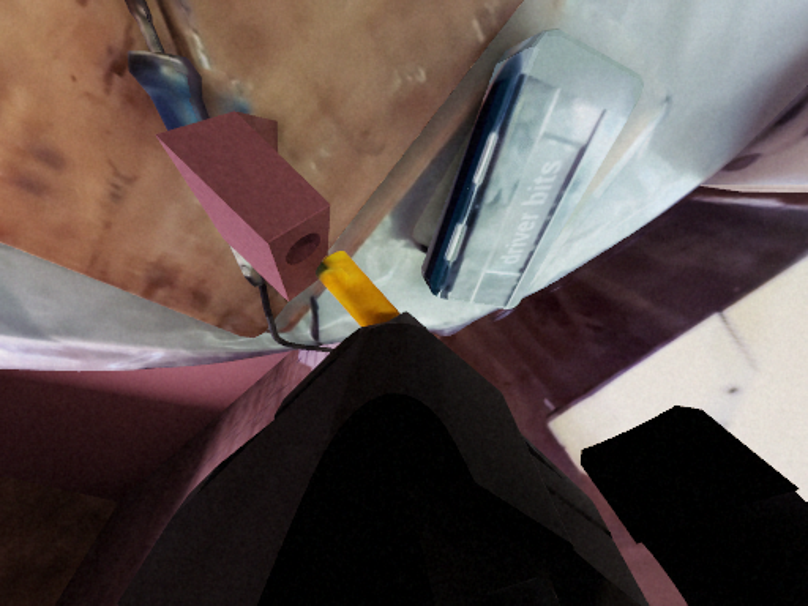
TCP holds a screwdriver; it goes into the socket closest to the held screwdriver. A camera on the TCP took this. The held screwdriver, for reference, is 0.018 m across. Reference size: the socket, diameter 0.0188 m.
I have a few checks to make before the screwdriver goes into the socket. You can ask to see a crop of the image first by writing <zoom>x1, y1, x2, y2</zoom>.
<zoom>250, 220, 410, 380</zoom>
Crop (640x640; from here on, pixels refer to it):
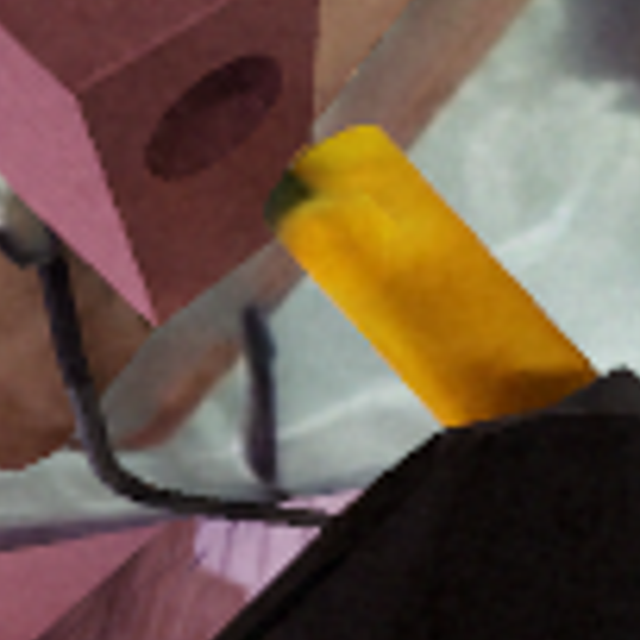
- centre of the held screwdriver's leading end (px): (299, 148)
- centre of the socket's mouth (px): (217, 118)
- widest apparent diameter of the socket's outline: 169 px
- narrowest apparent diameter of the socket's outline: 76 px
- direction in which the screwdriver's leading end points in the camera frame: [-0.67, -0.74, 0.08]
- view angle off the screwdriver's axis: 65°

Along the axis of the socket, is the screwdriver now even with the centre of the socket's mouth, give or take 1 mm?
no
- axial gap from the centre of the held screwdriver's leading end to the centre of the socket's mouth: 5.9 mm
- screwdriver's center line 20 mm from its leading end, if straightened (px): (417, 263)
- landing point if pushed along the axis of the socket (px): (264, 114)

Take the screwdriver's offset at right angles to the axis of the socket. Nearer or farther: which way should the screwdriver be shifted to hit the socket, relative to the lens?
Nearer

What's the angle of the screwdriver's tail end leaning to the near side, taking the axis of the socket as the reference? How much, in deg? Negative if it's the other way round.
4

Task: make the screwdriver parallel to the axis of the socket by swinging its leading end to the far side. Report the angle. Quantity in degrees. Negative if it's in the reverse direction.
-4

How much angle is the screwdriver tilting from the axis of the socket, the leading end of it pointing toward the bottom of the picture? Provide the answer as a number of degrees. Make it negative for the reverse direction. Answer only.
-4

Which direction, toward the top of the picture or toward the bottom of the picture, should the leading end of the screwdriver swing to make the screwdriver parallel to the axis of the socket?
down
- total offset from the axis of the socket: 8.9 mm
